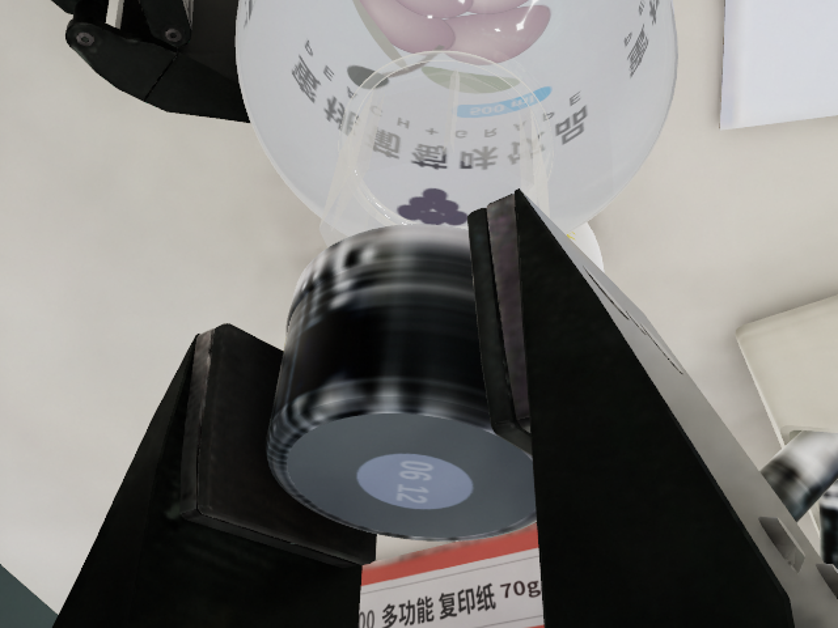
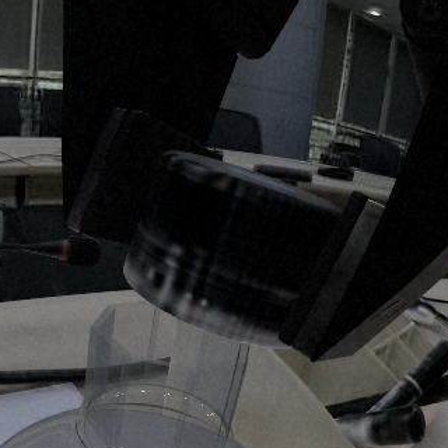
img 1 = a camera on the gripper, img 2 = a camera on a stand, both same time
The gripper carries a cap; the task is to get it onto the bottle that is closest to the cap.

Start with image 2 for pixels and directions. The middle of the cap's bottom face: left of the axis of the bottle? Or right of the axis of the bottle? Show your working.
Leading end at (219, 299), bottle at (173, 331)
Gap along the axis ≈ 5.7 mm
Pushed straight on, it lands at (213, 332)
Its miss has a component of 39.4 px right
Scale that way ≈ 6.23 px/mm
Offset = 39.4 / 6.23 = 6.3 mm
=> right

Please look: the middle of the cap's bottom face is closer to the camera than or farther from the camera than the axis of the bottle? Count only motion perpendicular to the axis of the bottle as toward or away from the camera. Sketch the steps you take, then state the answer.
Image 2: leading end at (219, 299), bottle at (173, 331)
Image 1: leading end at (431, 322), bottle at (435, 243)
Let g be the gap along the axis, d the offset away from image 2's camera, and s the offset to the right in image 2
s ≈ 6.3 mm
In image 2 it looks 6.2 mm out along the axis: 0.92 g + 0.4 d - 0.02 s = 6.2
In image 1 it looks 0.4 mm across the axis (right is positive): 0.94 d - 0.35 s = 0.4
Solving: g = 5.7 mm, d = 2.8 mm
=> farther

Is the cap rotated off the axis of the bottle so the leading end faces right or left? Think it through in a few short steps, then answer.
Leading end at (219, 299)
20 mm back along its center line: (260, 179)
If it were straight, that would be at (241, 175)
The difference has a component of 19.3 px right
At about 6.79 px/mm, that's 19.3 / 6.79 = 2.8 mm
Its rear end leans asin(2.8 / 20) = 8° that way, so its leading end points left
=> left
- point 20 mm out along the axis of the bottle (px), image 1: (423, 372)
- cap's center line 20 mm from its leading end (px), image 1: (413, 480)
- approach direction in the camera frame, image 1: [0.07, -0.68, 0.73]
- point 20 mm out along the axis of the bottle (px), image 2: (192, 207)
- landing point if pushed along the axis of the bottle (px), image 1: (434, 289)

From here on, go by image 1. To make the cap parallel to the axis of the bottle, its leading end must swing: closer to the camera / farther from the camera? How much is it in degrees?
farther, 8°

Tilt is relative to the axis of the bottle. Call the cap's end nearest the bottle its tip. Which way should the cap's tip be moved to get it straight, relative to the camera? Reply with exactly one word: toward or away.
away
